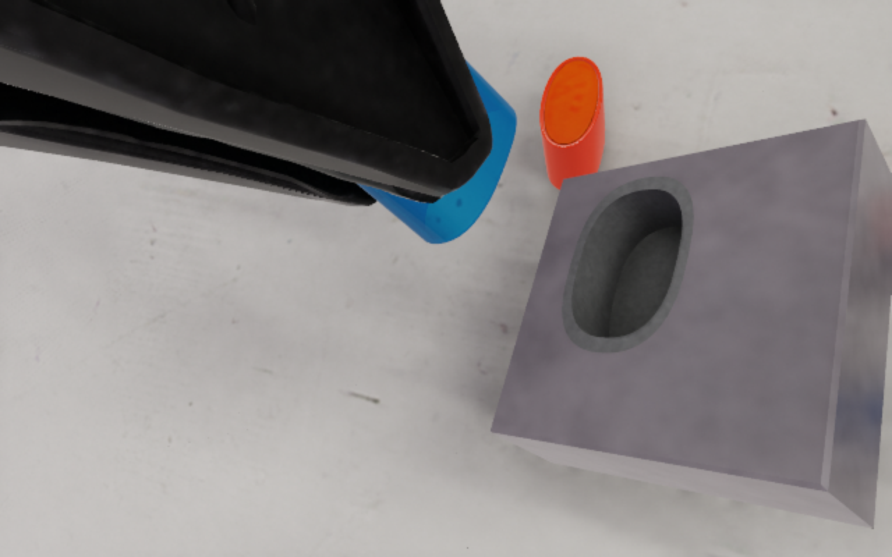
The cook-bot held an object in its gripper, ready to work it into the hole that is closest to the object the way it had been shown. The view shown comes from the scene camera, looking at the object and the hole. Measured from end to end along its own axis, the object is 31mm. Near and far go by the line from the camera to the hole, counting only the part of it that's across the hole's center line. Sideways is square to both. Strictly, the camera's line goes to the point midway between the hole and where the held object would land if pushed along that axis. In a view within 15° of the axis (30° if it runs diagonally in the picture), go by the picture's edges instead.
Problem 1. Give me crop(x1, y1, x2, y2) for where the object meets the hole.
crop(320, 0, 860, 540)
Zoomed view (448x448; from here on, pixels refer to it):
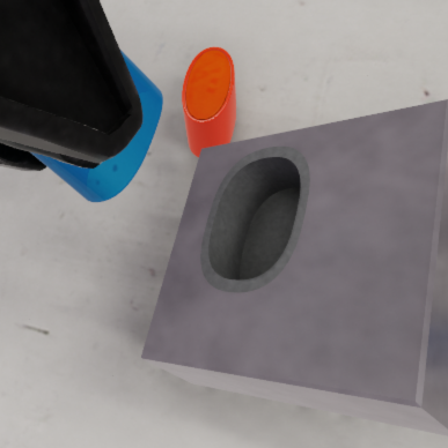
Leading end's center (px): (122, 143)
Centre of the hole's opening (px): (252, 216)
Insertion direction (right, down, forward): [0.67, 0.45, 0.59]
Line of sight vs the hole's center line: 43°
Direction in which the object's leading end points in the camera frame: [0.65, 0.49, 0.59]
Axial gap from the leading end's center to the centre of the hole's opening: 40.8 mm
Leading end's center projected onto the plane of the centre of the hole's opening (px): (233, 237)
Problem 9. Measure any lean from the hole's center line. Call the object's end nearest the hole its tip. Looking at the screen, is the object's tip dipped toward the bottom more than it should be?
Yes
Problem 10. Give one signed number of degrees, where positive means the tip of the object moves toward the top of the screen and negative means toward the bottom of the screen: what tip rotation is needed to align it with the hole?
2
